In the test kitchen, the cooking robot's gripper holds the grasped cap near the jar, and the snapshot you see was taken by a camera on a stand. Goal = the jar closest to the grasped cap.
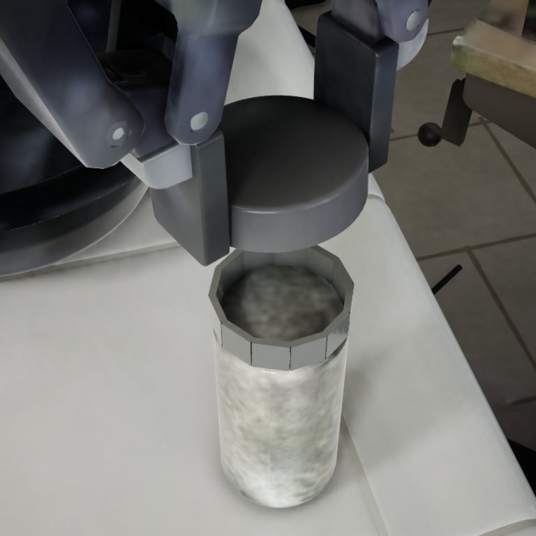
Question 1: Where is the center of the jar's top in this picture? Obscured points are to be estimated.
(281, 288)
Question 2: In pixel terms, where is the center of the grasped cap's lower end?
(275, 190)
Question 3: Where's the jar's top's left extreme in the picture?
(208, 288)
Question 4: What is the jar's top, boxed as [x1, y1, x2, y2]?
[208, 236, 353, 346]
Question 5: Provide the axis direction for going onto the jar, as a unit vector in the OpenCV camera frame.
[0.00, 0.67, 0.74]
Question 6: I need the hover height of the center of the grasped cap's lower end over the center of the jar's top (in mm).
36.0
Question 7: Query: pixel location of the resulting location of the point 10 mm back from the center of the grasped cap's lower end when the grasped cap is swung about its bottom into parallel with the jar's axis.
(275, 159)
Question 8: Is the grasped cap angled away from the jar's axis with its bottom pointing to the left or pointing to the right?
right
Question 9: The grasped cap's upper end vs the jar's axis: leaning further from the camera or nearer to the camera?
further
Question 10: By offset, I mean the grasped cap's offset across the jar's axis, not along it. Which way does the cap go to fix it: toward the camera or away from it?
Toward the camera, 0.6 mm.
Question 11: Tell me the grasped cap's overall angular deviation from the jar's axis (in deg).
4.9
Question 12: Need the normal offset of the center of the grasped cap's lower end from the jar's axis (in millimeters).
2.0
